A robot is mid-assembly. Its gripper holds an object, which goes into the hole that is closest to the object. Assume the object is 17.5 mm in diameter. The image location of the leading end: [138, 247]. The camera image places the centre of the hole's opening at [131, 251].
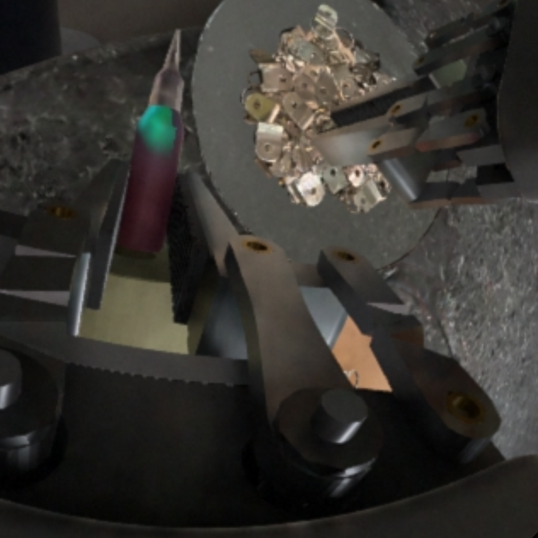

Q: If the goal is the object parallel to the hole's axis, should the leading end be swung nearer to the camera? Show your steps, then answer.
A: If it were straight, the object would be seen about 77° from end-on
It's seen about 83° from end-on
Its back end leans 83 - 77 = 6° further from the camera, so its leading end points nearer to the camera
=> No
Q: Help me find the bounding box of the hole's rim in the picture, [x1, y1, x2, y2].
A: [106, 244, 156, 259]
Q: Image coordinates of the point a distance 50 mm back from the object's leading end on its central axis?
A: [163, 112]
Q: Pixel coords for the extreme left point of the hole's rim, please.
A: [106, 246]
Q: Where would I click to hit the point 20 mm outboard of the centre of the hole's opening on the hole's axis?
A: [141, 201]
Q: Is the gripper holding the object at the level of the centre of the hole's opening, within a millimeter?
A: No
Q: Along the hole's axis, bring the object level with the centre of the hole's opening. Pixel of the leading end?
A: [136, 260]
